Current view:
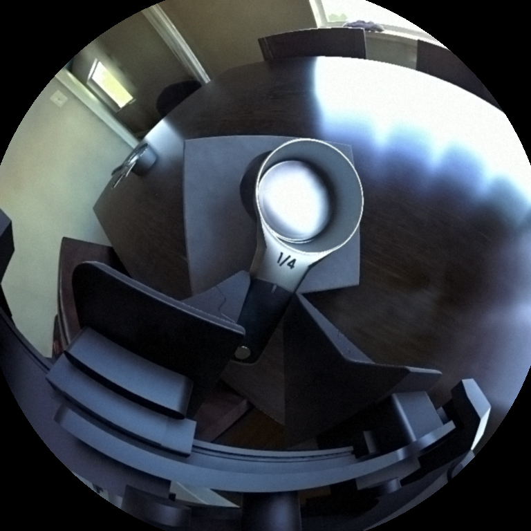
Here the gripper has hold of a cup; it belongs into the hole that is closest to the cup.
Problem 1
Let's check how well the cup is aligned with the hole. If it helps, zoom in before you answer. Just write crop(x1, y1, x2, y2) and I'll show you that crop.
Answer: crop(170, 110, 370, 310)
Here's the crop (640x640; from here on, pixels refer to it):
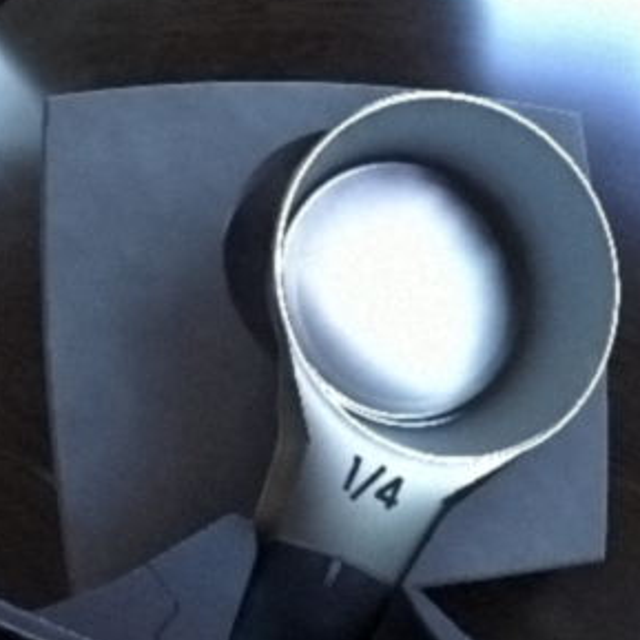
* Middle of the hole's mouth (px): (365, 255)
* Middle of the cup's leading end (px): (408, 288)
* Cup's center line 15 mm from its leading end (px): (440, 280)
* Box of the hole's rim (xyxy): [223, 127, 492, 394]
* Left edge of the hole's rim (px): (223, 250)
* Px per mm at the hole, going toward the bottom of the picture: 4.7
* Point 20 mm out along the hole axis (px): (395, 231)
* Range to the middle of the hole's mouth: 13.1 cm
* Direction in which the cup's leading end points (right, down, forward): [-0.20, -0.22, 0.95]
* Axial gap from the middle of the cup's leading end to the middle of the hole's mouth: 10.3 mm
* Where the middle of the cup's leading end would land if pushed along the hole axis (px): (392, 296)

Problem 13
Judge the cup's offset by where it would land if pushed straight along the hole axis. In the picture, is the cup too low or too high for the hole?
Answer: It's too low in the picture.

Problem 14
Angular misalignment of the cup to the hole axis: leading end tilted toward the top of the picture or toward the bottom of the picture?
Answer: Up

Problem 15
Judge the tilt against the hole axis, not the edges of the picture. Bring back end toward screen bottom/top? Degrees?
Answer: Toward screen top, 4.0°
